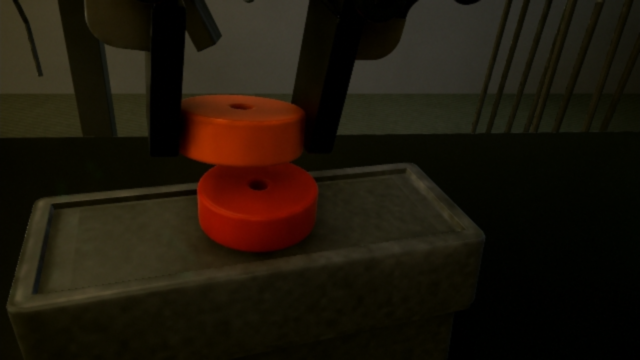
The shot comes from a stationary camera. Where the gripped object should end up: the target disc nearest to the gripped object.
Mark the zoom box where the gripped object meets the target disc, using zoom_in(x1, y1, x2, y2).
zoom_in(150, 20, 410, 280)
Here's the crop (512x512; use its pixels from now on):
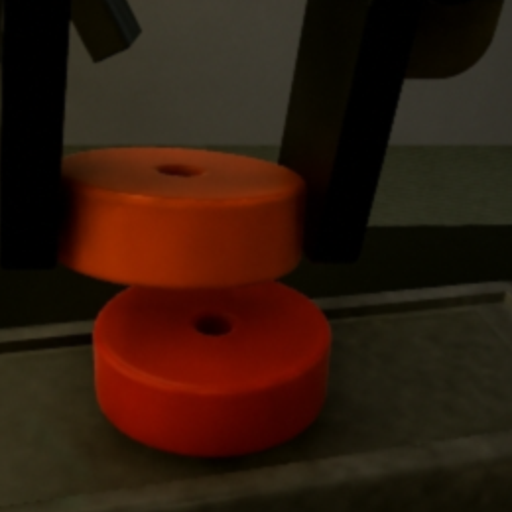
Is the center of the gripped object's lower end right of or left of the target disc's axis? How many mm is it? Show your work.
Leading end at (177, 253), target disc at (214, 322)
Gap along the axis ≈ 11.0 mm
Pushed straight on, it lands at (178, 321)
Its miss has a component of 36.0 px left
Scale that way ≈ 7.05 px/mm
Offset = 36.0 / 7.05 = 5.1 mm
Answer: left, 5.1 mm
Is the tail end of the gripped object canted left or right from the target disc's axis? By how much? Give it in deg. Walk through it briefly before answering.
Leading end at (177, 253)
10 mm back along its center line: (180, 181)
If it were straight, that would be at (176, 185)
The difference has a component of 3.3 px right
At about 7.61 px/mm, that's 3.3 / 7.61 = 0.4 mm
Its tail end leans asin(0.4 / 10) = 2° that way, so its leading end points left
Answer: right, 2°
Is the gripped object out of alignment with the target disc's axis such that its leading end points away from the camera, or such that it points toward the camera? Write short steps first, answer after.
Leading end at (177, 253)
10 mm back along its center line: (180, 181)
If it were straight, that would be at (176, 185)
The difference has a component of 5.5 px away from the camera
At about 2.97 px/mm, that's 5.5 / 2.97 = 1.9 mm
Its tail end leans asin(1.9 / 10) = 11° that way, so its leading end points toward the camera
Answer: toward
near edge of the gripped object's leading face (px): (176, 293)
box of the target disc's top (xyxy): [93, 267, 331, 389]
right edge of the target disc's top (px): (331, 321)
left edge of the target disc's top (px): (92, 322)
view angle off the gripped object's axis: 74°
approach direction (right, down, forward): [-0.07, 0.86, 0.50]
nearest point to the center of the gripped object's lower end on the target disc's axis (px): (214, 253)
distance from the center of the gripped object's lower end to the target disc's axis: 5.1 mm
